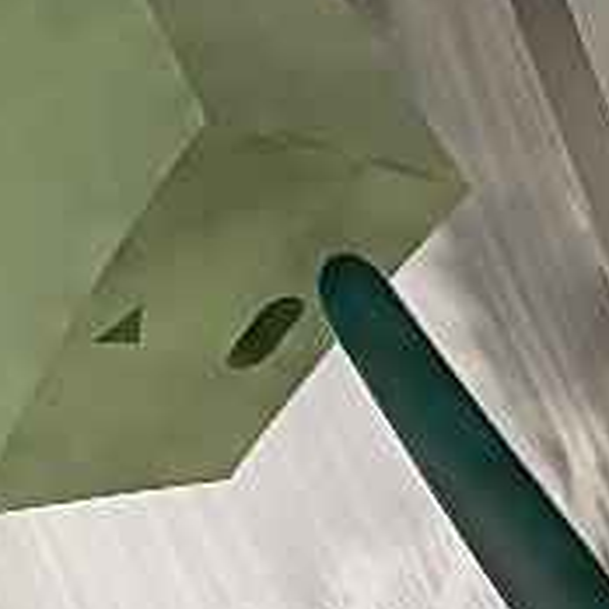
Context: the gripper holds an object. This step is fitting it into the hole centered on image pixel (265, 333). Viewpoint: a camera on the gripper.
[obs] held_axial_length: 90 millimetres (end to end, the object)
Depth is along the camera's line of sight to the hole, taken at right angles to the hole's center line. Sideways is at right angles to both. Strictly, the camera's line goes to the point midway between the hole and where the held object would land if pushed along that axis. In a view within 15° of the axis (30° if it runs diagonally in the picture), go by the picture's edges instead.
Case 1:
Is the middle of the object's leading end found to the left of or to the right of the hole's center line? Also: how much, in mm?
Right, 6.9 mm
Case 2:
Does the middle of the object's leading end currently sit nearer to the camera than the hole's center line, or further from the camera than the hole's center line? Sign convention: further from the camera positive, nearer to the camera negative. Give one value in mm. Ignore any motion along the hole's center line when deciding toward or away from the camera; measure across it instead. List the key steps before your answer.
Leading end at (333,263), hole at (265,333)
Gap along the axis ≈ 2.2 mm
Pushed straight in, it lands at (320,242)
Its miss has a component of 43.9 px nearer to the camera
Scale that way ≈ 6.75 px/mm
Offset = 43.9 / 6.75 = 6.5 mm
=> -6.5
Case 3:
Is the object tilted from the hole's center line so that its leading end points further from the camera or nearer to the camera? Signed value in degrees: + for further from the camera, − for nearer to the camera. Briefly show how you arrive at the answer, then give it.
Leading end at (333,263)
30 mm back along its center line: (563,598)
If it were straight, that would be at (554,600)
The difference has a component of 4.0 px further from the camera
At about 2.89 px/mm, that's 4.0 / 2.89 = 1.4 mm
Its tail end leans asin(1.4 / 30) = 3° that way, so its leading end points nearer to the camera
=> -3
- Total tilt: 3°
